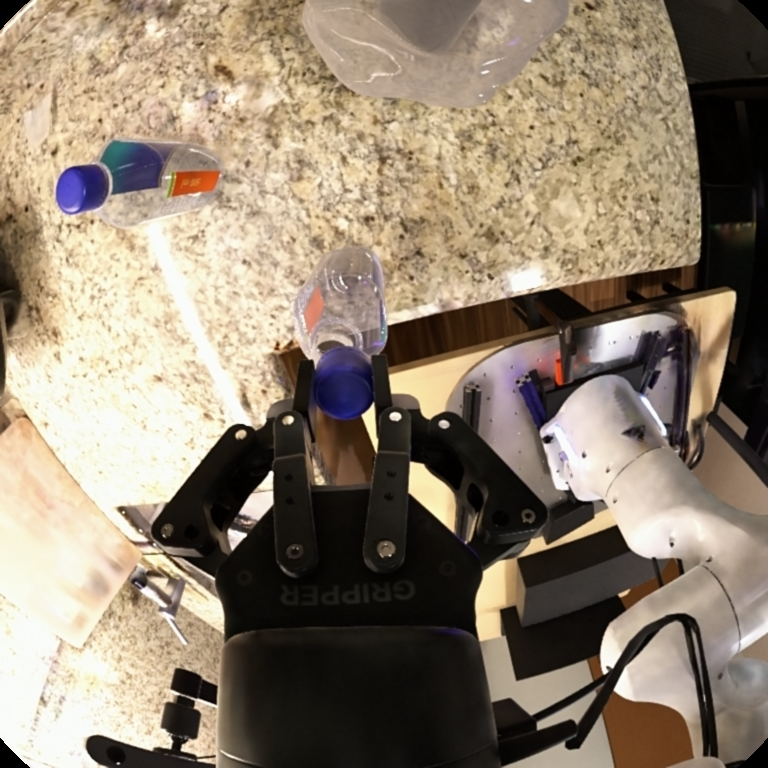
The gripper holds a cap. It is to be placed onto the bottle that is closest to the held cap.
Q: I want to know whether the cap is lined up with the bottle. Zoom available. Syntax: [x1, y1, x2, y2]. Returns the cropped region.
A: [290, 320, 440, 470]
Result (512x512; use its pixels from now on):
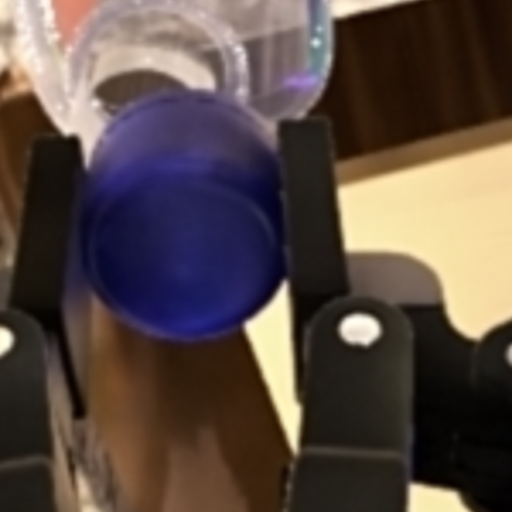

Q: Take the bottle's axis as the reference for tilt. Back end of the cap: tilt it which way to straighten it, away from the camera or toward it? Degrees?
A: Away from the camera, 3°

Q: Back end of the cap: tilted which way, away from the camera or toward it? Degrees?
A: Toward the camera, 3°

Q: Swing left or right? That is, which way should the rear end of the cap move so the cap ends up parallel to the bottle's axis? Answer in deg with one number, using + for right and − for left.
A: -2

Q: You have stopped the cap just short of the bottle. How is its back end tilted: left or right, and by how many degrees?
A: Right, 2°
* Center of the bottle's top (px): [144, 128]
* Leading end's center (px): [188, 179]
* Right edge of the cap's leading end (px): [287, 194]
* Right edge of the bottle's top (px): [220, 141]
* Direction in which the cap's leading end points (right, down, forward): [-0.08, -0.49, 0.87]
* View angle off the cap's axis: 28°
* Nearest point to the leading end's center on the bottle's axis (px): [134, 176]
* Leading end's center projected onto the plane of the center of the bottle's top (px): [194, 131]
